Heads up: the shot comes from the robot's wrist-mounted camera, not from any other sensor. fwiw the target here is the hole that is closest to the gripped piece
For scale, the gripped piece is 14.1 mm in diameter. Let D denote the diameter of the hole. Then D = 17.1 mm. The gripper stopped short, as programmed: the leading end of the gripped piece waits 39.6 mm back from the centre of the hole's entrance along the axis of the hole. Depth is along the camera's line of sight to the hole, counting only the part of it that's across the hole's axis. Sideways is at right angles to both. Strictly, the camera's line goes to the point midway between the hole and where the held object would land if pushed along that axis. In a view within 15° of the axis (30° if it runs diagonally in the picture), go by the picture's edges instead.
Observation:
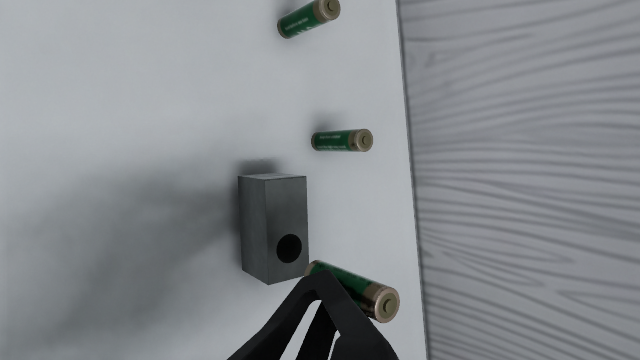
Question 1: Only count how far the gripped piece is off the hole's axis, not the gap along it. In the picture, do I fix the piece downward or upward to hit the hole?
Fix it upward in the picture.
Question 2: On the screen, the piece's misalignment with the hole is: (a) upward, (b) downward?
(b) downward
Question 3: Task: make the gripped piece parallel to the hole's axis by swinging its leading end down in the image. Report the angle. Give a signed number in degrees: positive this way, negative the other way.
0
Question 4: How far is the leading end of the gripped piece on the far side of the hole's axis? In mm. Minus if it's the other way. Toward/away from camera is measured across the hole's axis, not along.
-6.9
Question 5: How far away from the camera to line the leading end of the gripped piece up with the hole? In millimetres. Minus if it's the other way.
6.9
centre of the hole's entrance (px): (289, 248)
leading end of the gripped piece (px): (315, 273)
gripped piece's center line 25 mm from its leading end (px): (348, 288)
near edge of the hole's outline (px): (277, 243)
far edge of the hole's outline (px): (300, 253)
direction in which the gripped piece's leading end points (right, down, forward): [-0.58, -0.06, 0.81]
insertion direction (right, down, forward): [-0.58, -0.06, 0.81]
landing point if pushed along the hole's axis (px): (275, 255)
